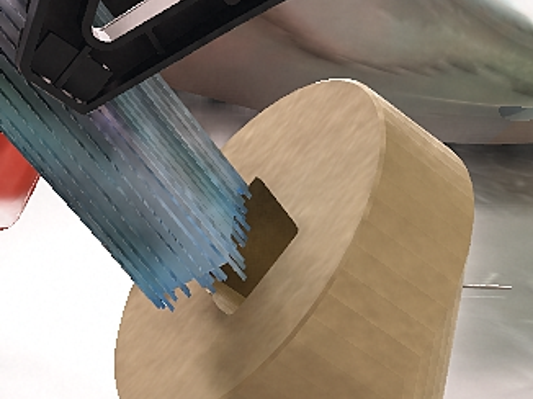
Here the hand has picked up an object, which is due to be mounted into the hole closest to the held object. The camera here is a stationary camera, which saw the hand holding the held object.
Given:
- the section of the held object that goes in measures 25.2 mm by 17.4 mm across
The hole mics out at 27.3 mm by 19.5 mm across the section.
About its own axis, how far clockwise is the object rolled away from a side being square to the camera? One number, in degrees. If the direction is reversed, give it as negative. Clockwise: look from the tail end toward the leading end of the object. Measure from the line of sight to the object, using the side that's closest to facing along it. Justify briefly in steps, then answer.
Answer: Across its leading end, its midline runs from x=168, y=279 to x=253, y=235
Square to the camera, that would run from x=170, y=290 to x=250, y=225
So it's rolled about 26° clockwise
So: 26
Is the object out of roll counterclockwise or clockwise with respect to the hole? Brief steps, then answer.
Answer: Across its leading end, its midline runs from x=168, y=279 to x=253, y=235
Matched to the hole, that would run from x=169, y=289 to x=251, y=225
So it's rolled about 23° clockwise
So: Clockwise
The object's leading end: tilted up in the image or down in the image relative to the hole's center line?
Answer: Down
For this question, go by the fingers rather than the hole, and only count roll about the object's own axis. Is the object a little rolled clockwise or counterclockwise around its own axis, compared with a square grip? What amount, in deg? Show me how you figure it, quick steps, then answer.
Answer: Across its leading end, its midline runs from x=168, y=279 to x=253, y=235
Square in the fingers, that would run from x=169, y=289 to x=251, y=226
So it's rolled about 22° clockwise
So: Clockwise, 22°
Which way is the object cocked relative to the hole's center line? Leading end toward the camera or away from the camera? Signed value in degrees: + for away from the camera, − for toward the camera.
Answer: 2
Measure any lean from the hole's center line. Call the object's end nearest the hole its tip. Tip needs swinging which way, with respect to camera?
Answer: Toward the camera.
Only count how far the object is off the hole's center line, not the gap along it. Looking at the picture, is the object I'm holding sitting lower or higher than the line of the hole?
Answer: lower
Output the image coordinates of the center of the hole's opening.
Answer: x=242, y=246
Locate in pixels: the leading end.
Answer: x=210, y=257
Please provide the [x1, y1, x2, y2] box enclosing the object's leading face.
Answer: [164, 204, 253, 314]
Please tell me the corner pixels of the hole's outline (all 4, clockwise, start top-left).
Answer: x=256, y=173, x=301, y=230, x=227, y=322, x=187, y=261
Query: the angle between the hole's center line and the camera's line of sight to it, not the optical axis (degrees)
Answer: 65°
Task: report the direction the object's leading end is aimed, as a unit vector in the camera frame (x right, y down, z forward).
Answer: [0.51, 0.69, 0.51]
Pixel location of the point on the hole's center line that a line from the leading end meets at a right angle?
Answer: x=227, y=235
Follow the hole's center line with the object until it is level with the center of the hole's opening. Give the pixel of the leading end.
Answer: x=225, y=268
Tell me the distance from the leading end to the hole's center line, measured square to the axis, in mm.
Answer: 4.7 mm
